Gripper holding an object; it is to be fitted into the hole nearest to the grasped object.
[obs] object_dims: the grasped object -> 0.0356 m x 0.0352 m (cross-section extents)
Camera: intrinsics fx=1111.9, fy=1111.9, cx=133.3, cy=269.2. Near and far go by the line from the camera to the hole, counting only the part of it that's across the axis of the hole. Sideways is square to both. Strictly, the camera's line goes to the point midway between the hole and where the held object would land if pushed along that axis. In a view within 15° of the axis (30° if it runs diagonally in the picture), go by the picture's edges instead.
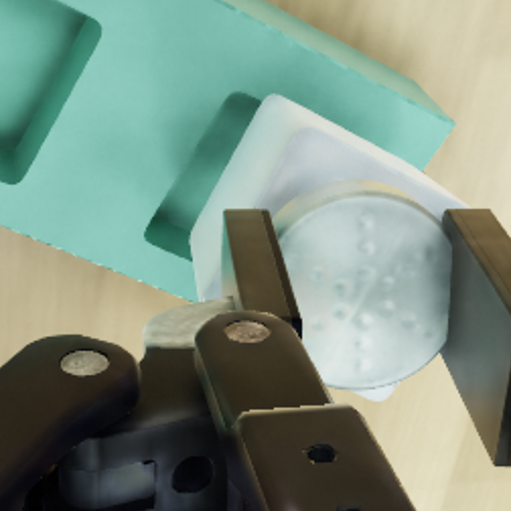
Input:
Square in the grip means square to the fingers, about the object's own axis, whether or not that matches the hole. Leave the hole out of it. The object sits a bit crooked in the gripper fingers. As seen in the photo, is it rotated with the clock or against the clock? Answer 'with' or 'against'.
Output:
with
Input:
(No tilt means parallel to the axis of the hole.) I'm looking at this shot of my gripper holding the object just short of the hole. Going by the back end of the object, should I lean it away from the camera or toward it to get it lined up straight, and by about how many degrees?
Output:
Away from the camera, 19°
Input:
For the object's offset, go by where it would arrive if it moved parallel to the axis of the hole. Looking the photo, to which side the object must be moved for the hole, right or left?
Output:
Left
